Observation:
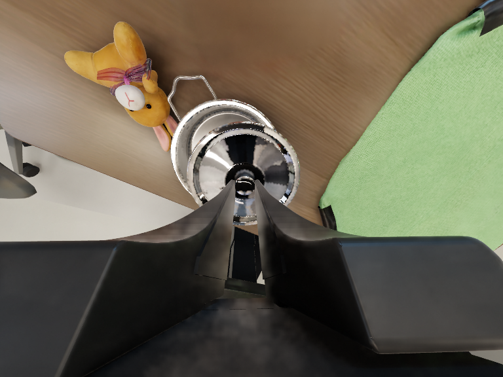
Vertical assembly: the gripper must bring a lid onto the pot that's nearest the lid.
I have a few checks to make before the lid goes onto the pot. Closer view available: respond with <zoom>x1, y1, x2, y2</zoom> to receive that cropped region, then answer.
<zoom>120, 70, 370, 320</zoom>
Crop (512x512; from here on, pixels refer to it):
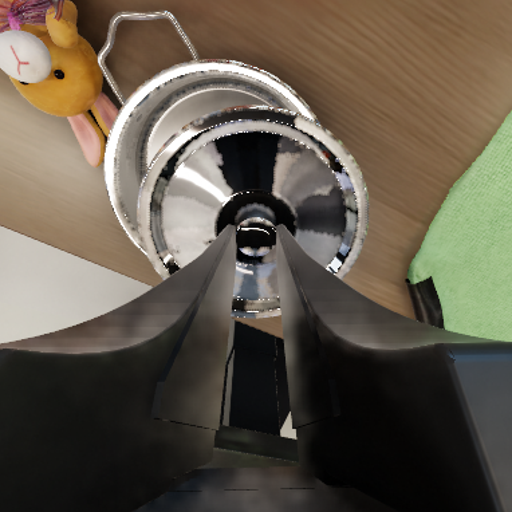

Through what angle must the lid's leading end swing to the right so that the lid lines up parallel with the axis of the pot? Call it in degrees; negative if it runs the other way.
2

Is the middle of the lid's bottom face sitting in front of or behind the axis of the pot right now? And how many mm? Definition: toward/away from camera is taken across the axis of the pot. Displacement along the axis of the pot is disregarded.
12.3 mm behind

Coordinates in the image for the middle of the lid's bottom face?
[255, 226]

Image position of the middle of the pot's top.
[221, 188]

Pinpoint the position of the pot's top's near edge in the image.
[236, 60]

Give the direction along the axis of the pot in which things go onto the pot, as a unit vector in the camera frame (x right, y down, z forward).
[-0.04, -0.40, 0.91]

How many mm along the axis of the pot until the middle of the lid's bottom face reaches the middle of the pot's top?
7.4 mm

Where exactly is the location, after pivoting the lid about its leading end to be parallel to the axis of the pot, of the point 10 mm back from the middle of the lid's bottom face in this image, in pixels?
[255, 234]

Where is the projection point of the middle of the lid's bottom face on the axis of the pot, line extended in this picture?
[219, 192]

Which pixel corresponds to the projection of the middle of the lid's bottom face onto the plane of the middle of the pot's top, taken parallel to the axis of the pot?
[255, 220]

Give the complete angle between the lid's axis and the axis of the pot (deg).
4
